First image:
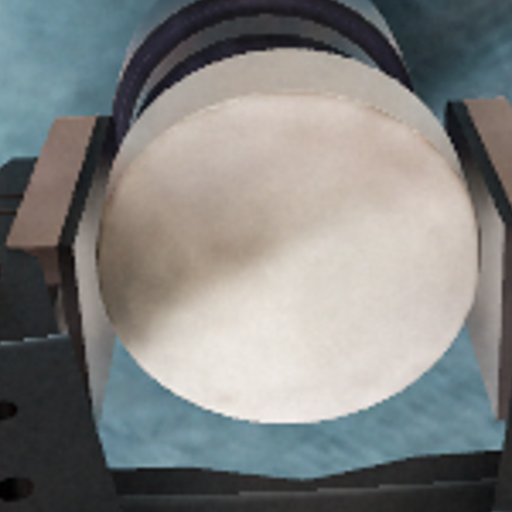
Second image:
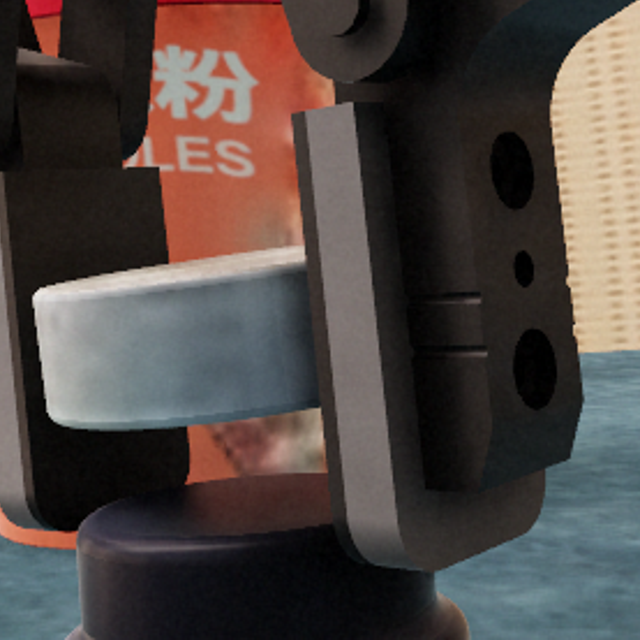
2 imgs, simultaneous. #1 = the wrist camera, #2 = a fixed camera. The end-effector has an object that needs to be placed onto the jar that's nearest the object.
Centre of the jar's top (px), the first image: [269, 176]
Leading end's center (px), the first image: [286, 214]
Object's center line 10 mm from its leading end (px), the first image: [289, 260]
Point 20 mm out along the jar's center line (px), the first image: [275, 251]
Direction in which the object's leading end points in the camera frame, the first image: [-0.03, -0.34, 0.94]
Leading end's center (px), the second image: [253, 387]
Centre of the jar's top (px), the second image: [250, 501]
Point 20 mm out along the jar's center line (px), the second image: [234, 296]
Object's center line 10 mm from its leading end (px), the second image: [239, 285]
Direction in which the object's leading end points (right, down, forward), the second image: [0.14, 0.99, -0.05]
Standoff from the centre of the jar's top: 11.1 mm
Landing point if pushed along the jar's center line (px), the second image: [262, 502]
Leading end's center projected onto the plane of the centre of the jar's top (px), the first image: [282, 175]

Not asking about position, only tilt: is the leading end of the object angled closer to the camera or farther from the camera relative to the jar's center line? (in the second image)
Farther

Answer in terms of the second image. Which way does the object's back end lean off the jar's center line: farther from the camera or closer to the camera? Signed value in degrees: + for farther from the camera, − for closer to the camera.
-2

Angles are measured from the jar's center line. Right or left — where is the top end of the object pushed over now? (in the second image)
It is pushed over to the left.

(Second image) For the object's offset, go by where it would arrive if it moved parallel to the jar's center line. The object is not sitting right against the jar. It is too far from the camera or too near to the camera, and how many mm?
Too near to the camera, by 1.0 mm.

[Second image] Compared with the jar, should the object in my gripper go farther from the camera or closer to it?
It should go farther from the camera.

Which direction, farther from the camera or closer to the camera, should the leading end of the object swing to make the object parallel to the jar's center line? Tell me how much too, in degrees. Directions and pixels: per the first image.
Farther, 4°

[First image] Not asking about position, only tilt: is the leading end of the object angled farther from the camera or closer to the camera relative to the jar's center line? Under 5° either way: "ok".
ok
